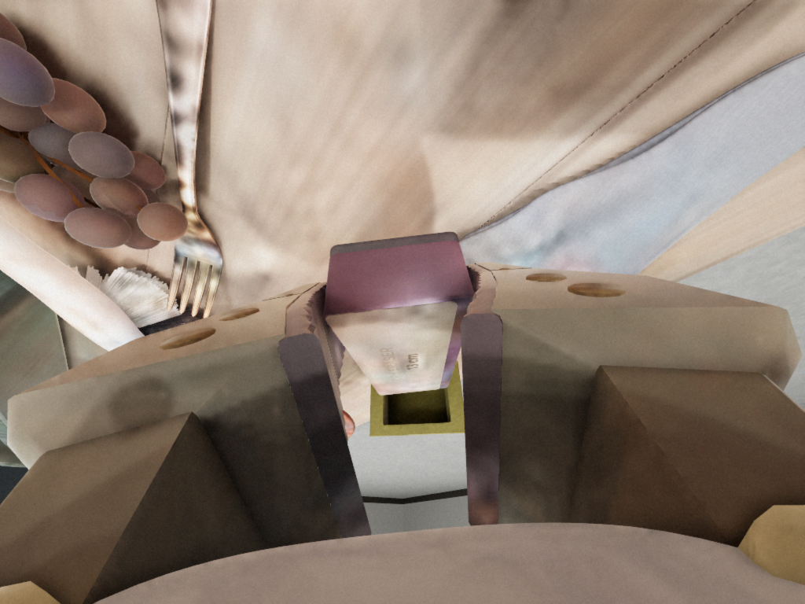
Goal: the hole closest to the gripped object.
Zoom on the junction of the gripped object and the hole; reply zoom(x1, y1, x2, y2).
zoom(310, 220, 530, 440)
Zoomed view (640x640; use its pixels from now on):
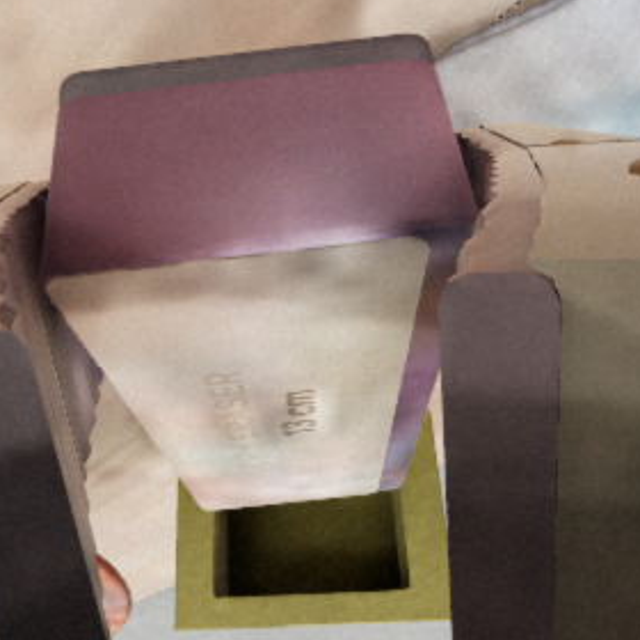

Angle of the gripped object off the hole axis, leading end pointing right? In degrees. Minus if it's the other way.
-0.3
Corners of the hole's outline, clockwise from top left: (213, 462), (396, 453), (411, 590), (213, 598)

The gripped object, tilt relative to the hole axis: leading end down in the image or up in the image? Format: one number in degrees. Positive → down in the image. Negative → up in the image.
6.2
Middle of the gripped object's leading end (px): (295, 437)
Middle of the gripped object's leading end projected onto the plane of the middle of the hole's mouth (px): (299, 453)

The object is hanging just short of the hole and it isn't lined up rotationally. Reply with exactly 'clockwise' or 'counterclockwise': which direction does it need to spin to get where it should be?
clockwise

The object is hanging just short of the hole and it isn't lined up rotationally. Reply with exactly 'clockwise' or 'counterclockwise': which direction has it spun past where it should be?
counterclockwise

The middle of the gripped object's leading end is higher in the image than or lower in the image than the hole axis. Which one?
Higher
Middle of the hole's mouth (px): (307, 523)
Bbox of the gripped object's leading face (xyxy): [201, 369, 398, 512]
